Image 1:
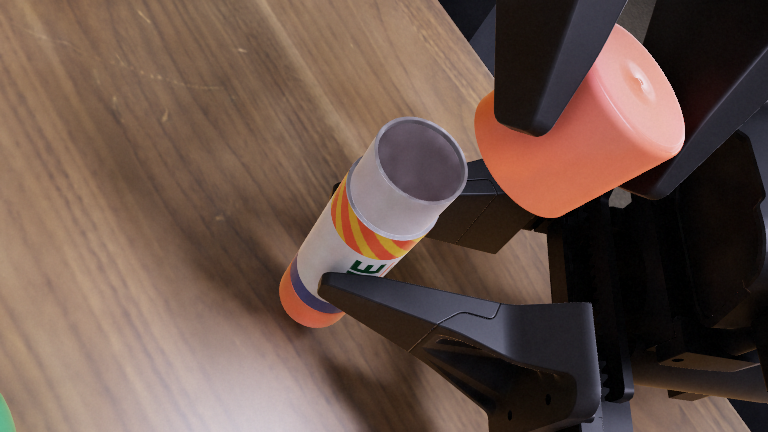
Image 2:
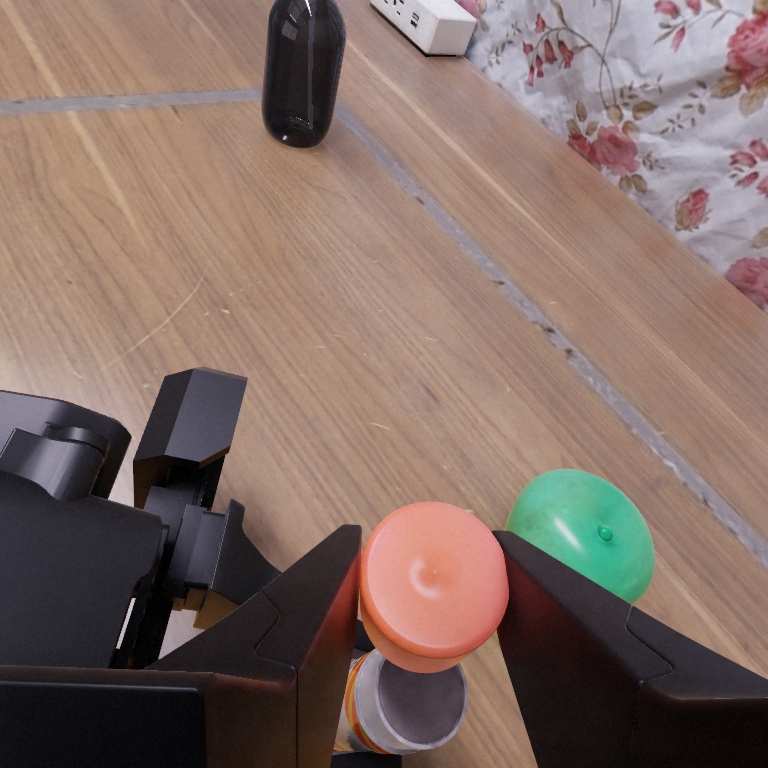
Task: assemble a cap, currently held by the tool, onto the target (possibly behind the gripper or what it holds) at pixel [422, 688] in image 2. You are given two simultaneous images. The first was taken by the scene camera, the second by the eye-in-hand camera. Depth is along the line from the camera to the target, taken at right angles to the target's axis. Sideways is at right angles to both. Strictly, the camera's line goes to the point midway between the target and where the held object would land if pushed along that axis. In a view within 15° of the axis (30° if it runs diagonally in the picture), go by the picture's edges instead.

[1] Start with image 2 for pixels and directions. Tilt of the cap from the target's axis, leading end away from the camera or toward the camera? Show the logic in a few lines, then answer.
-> Leading end at (422, 600)
20 mm back along its center line: (432, 578)
If it were straight, that would be at (457, 577)
The difference has a component of 22.6 px toward the camera
At about 4.86 px/mm, that's 22.6 / 4.86 = 4.7 mm
Its tail end leans asin(4.7 / 20) = 14° that way, so its leading end points away from the camera
Final answer: away
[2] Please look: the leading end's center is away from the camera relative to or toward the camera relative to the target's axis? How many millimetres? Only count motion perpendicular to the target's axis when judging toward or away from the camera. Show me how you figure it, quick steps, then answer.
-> Image 2: leading end at (422, 600), target at (422, 688)
Image 1: leading end at (526, 153), target at (422, 158)
Let g be the gap along the axis, d the offset away from image 2's camera, and s the offset downward in image 2
s ≈ -16.5 mm
In image 2 it looks 4.2 mm out along the axis: 0.34 g + 0.93 d + 0.16 s = 4.2
In image 1 it looks 13.2 mm out along the axis: 0.66 g - 0.61 d + 0.44 s = 13.2
Solving: g = 28.3 mm, d = -3.0 mm
Final answer: 3.0 mm toward
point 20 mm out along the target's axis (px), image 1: (461, 109)
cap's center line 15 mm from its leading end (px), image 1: (589, 113)
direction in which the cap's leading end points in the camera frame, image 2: [-0.02, 0.56, 0.83]
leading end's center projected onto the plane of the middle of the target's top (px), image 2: (387, 624)
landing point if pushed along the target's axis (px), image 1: (458, 218)
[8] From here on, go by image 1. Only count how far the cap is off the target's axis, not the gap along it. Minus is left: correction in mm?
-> -15.7 mm
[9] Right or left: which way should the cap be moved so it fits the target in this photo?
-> left
